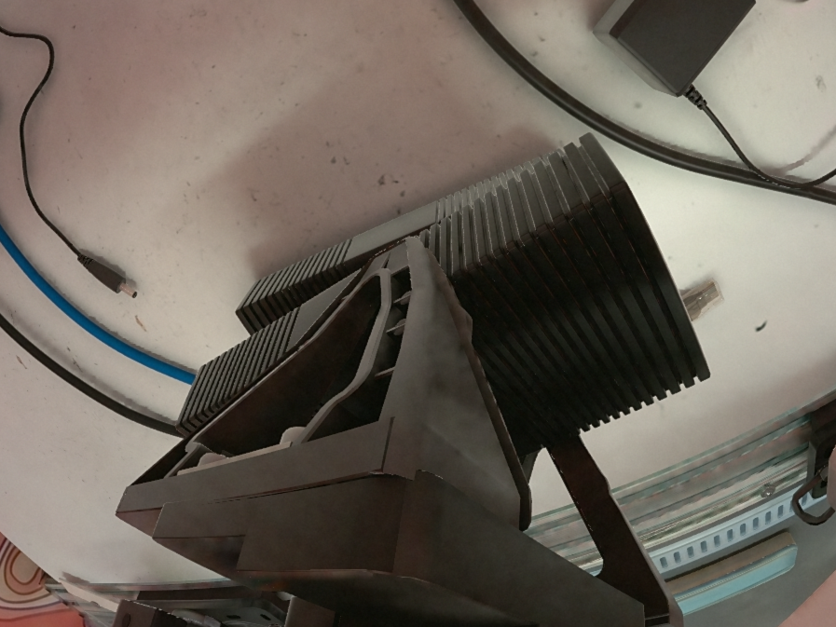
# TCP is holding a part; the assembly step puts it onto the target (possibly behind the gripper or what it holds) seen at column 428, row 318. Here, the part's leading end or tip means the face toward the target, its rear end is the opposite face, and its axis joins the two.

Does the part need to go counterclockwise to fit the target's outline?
No
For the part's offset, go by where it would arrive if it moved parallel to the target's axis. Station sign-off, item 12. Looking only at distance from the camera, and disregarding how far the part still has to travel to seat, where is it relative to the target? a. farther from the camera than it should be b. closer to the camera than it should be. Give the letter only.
b
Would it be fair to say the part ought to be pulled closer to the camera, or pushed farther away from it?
pushed
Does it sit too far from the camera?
No.
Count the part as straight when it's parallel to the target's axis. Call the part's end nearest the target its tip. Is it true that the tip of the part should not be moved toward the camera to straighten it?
Yes
